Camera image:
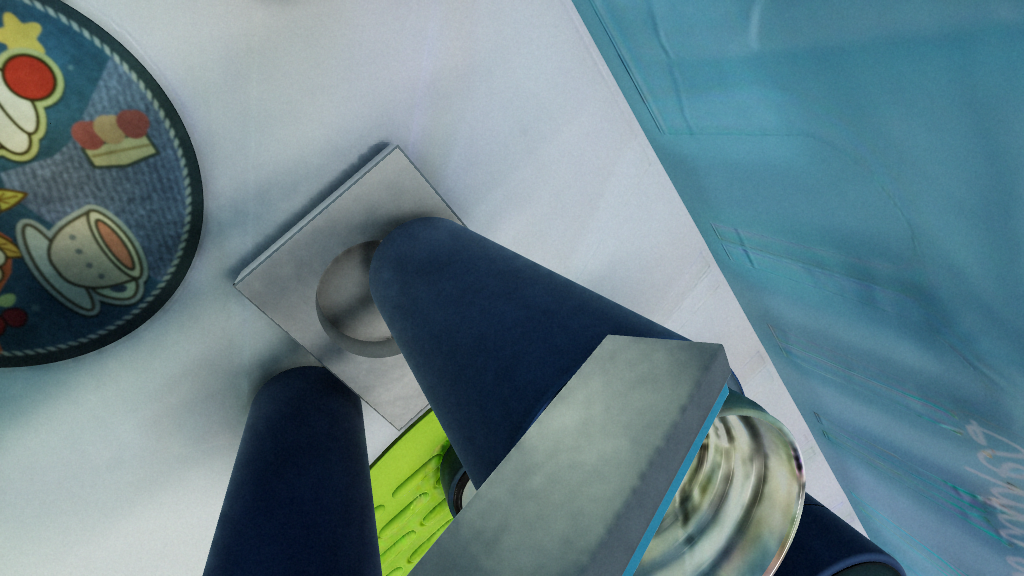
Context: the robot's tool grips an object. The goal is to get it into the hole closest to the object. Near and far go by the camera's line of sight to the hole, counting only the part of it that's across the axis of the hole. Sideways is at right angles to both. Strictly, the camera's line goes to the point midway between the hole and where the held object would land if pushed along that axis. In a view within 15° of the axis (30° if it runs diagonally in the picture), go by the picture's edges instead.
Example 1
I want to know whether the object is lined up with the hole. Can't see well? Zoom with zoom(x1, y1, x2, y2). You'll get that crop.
zoom(240, 140, 620, 520)
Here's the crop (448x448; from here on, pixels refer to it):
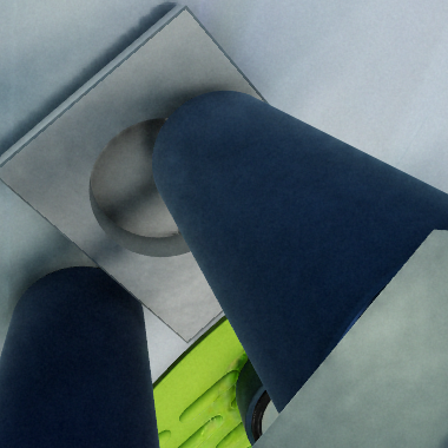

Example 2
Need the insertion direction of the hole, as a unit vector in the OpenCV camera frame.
[-0.31, -0.27, 0.91]

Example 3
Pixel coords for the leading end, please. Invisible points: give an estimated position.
[222, 159]

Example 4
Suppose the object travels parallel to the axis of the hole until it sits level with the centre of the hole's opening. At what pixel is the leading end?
[220, 155]

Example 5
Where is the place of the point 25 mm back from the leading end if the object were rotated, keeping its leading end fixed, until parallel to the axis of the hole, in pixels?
[233, 174]

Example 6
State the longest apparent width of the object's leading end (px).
139

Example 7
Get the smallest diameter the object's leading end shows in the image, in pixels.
131

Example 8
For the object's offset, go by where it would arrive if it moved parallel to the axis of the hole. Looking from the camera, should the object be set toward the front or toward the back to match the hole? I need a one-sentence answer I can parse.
It should be set toward the back.

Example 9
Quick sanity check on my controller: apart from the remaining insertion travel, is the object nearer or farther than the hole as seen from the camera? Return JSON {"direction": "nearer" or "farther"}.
{"direction": "nearer"}

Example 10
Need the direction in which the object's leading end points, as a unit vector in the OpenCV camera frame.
[-0.38, -0.25, 0.89]

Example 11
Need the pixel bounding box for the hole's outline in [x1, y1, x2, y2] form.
[89, 118, 237, 257]

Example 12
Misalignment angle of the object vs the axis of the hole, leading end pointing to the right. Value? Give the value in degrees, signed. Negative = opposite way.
-4

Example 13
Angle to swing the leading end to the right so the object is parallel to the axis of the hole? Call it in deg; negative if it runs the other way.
+4
